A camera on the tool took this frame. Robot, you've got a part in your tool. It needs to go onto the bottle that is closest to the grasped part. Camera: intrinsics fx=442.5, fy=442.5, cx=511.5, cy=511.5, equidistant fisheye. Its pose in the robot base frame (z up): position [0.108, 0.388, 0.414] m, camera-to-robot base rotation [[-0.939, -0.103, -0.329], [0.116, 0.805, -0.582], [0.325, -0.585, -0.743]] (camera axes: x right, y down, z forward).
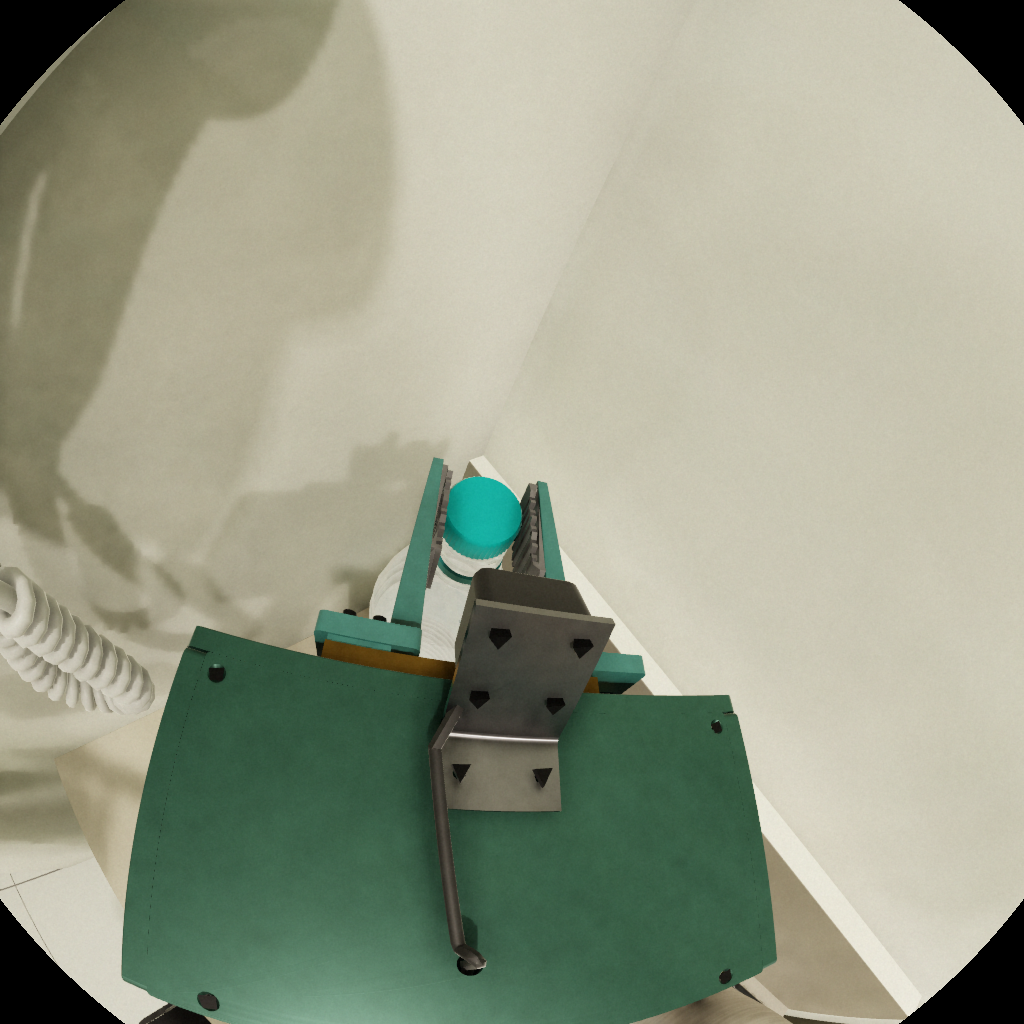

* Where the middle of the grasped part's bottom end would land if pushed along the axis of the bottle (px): (475, 528)
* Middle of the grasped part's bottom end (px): (477, 523)
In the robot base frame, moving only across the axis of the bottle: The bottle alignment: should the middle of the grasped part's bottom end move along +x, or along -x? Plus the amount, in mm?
-x, 0.3 mm
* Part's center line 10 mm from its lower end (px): (483, 511)
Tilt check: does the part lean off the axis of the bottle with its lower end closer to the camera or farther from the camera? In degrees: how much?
Farther, 8 deg
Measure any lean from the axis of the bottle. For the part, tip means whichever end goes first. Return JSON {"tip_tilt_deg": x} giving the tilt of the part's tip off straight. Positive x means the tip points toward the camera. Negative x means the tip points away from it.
{"tip_tilt_deg": -8}
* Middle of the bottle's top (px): (476, 534)
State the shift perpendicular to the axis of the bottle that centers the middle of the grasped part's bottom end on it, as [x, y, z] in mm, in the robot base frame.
[-0.3, 3.0, 0.0]
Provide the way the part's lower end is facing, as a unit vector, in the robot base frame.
[-0.05, -0.13, -0.99]
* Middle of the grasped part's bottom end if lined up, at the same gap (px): (478, 529)
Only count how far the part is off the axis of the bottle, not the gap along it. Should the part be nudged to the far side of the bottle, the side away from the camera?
No
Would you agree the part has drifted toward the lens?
No
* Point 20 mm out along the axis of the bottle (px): (490, 504)
